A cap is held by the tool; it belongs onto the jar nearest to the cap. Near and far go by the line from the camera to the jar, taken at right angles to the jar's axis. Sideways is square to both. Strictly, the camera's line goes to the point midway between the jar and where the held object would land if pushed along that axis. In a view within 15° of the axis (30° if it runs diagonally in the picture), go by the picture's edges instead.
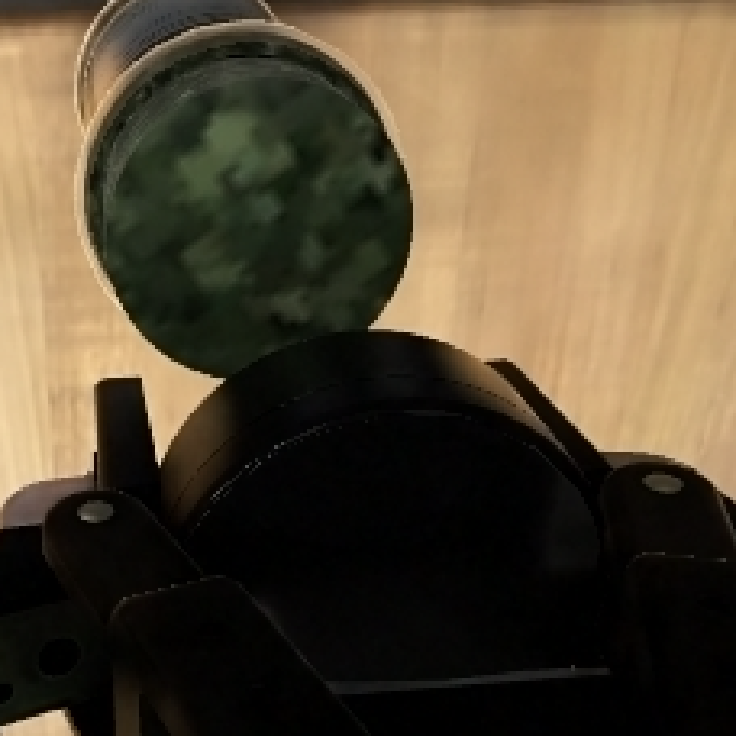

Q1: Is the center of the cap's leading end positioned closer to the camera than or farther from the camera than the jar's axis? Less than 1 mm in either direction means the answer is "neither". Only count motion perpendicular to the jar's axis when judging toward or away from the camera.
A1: farther

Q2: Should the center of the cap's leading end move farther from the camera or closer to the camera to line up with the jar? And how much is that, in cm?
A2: closer, 2.81 cm

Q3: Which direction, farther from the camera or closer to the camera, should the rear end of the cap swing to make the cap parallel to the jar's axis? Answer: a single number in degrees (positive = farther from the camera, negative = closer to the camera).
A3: 0

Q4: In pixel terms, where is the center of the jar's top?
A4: [259, 239]

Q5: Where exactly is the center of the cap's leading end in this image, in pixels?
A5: [347, 516]

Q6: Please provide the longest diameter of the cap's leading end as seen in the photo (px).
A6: 406 px

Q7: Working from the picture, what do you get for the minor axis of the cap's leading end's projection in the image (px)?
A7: 335 px

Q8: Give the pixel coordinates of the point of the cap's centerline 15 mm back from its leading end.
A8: [375, 584]

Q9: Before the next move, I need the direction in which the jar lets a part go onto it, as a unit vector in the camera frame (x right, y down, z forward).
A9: [-0.04, -0.49, 0.87]

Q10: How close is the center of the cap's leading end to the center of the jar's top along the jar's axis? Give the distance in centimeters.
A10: 2.73 cm

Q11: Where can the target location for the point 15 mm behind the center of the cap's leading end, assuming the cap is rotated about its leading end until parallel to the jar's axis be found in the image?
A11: [376, 584]

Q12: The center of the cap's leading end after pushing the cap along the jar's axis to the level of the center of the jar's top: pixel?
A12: [307, 421]
